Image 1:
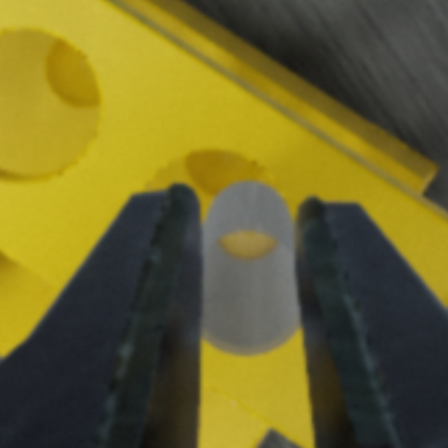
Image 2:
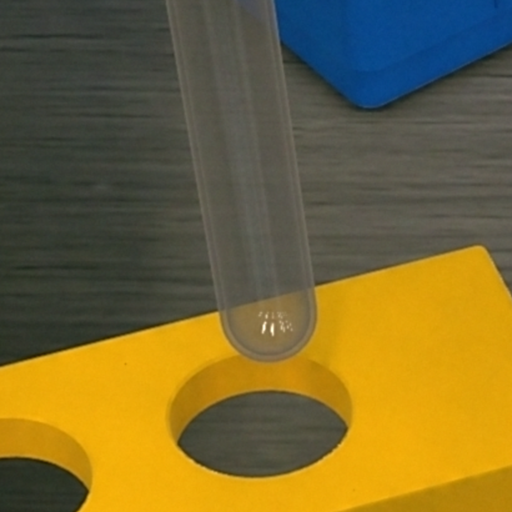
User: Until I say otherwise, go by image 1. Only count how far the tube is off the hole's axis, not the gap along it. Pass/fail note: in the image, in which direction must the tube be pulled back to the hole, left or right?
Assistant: Left

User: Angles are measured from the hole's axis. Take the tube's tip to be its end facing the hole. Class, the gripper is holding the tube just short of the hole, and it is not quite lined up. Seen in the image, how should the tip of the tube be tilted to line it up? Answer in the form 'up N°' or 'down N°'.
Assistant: up 5°

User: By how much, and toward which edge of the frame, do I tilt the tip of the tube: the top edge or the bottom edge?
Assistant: 5° toward the top edge

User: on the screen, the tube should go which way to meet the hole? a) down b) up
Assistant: a

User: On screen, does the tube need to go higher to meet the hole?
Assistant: No

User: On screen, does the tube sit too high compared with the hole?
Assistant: Yes
